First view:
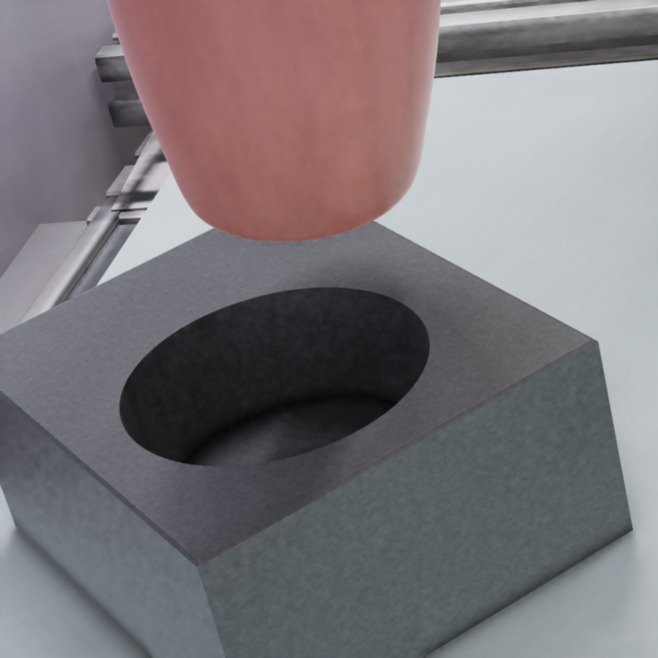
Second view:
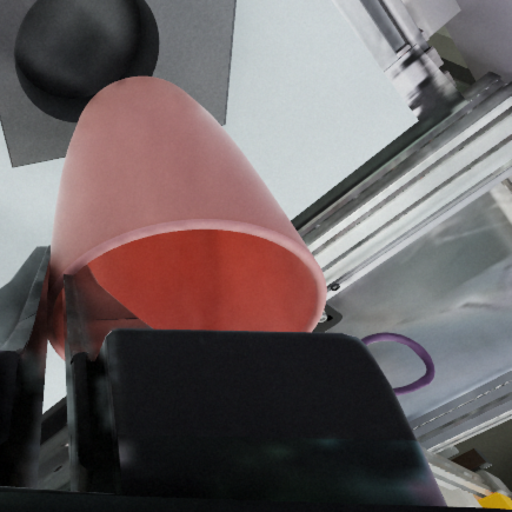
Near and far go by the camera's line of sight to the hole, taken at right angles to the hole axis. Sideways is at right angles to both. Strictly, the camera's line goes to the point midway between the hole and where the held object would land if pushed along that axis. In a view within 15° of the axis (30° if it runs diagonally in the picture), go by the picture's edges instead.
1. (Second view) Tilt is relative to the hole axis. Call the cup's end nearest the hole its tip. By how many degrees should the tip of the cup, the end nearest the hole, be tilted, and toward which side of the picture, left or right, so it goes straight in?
9.1° to the left
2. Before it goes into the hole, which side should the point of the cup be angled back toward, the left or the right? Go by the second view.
It should be angled back toward the left.
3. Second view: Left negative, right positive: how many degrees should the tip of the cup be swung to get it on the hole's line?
-9.1°
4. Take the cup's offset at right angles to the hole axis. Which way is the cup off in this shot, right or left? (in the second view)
It's off to the right.
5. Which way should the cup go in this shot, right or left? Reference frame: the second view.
It should go left.
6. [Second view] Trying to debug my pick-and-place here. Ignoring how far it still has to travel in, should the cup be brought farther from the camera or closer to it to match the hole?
Closer
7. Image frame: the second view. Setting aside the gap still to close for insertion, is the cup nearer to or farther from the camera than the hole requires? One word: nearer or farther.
farther
